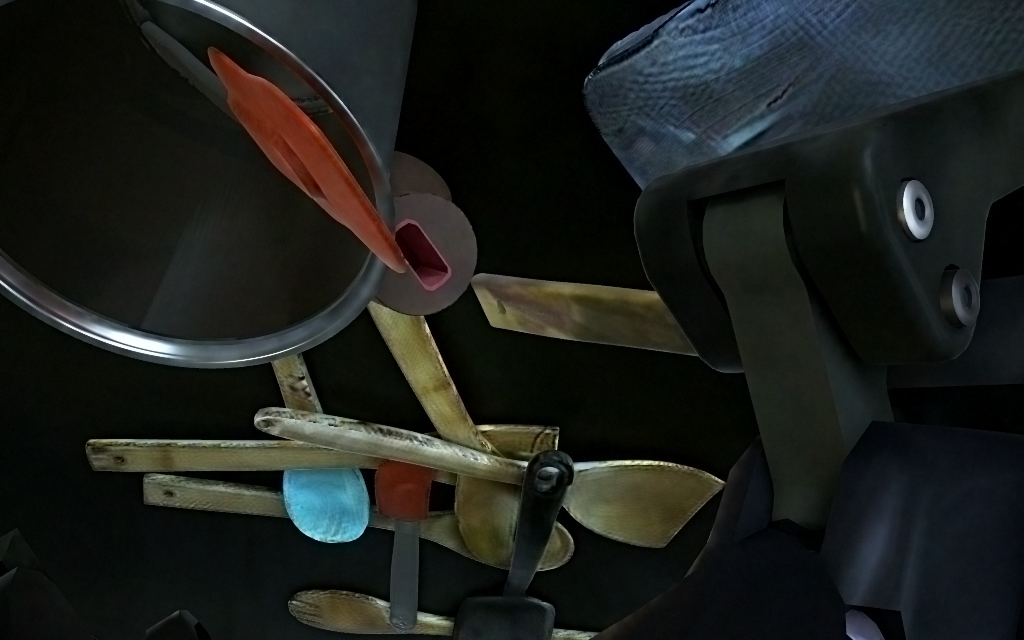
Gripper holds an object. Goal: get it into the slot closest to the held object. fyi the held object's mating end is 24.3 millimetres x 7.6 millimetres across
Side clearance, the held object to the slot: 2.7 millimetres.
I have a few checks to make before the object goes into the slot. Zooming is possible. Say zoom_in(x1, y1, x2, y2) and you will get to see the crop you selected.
zoom_in(330, 160, 640, 470)
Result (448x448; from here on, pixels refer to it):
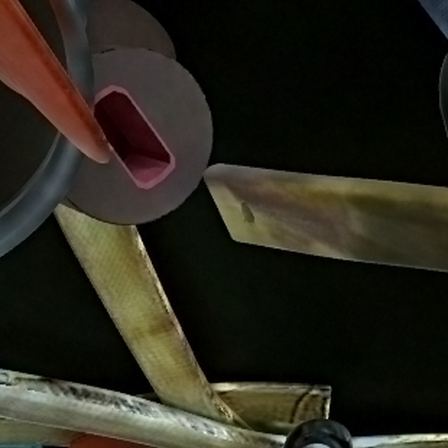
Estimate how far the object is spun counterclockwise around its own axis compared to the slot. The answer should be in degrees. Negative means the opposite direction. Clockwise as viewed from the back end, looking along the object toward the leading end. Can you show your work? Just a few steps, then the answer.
Across its leading end, its midline runs from (207, 166) to (241, 237)
Matched to the slot, that would run from (201, 170) to (247, 233)
So it's rolled about 11° clockwise
=> -11
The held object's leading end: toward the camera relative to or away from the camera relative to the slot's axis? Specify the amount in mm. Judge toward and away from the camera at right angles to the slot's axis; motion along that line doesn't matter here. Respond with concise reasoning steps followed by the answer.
Leading end at (224, 202), slot at (131, 137)
Gap along the axis ≈ 22.4 mm
Pushed straight in, it lands at (195, 193)
Its miss has a component of 77.3 px away from the camera
Scale that way ≈ 3.07 px/mm
Offset = 77.3 / 3.07 = 25.2 mm
=> 25.2 mm away
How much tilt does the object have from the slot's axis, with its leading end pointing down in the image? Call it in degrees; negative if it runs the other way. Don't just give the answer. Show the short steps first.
Leading end at (224, 202)
50 mm back along its center line: (302, 211)
If it were straight, that would be at (301, 226)
The difference has a component of 15.4 px up in the image
At about 3.85 px/mm, that's 15.4 / 3.85 = 4.0 mm
Its back end leans asin(4.0 / 50) = 5° that way, so its leading end points down in the image
=> 5
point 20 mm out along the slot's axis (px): (154, 142)
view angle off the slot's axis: 20 deg
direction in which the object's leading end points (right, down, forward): [-0.43, -0.07, 0.90]
